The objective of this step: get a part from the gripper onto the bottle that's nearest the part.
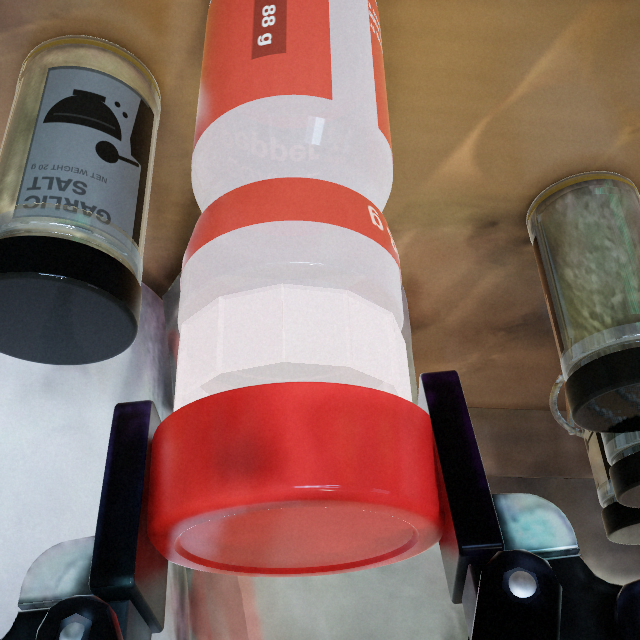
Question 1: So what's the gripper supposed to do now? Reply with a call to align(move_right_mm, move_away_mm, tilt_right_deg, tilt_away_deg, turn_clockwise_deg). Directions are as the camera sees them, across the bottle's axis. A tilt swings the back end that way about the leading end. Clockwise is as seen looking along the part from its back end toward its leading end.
align(-0.5, 2.0, 0, 0, 0)
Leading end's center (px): [296, 444]
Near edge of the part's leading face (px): [294, 379]
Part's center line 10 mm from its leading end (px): [297, 494]
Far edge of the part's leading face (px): [296, 490]
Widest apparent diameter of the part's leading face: 284 px
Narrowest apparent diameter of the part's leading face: 109 px
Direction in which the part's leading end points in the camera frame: [-0.04, -0.85, 0.53]
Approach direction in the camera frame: [-0.04, -0.85, 0.53]
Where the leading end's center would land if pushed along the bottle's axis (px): [295, 411]
